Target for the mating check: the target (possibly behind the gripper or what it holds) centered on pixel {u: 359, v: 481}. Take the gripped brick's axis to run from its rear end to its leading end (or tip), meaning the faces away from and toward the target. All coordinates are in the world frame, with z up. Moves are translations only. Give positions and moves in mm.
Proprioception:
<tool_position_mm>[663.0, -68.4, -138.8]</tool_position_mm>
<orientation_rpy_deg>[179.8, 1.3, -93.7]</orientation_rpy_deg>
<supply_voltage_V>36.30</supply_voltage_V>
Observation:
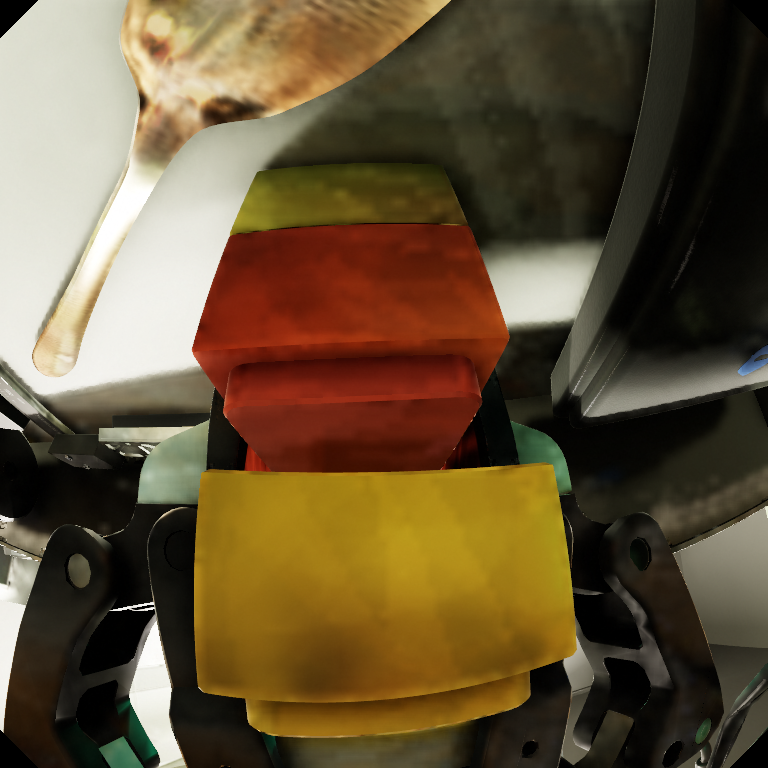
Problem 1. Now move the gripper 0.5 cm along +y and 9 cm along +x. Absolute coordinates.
[753.0, -63.4, -138.8]
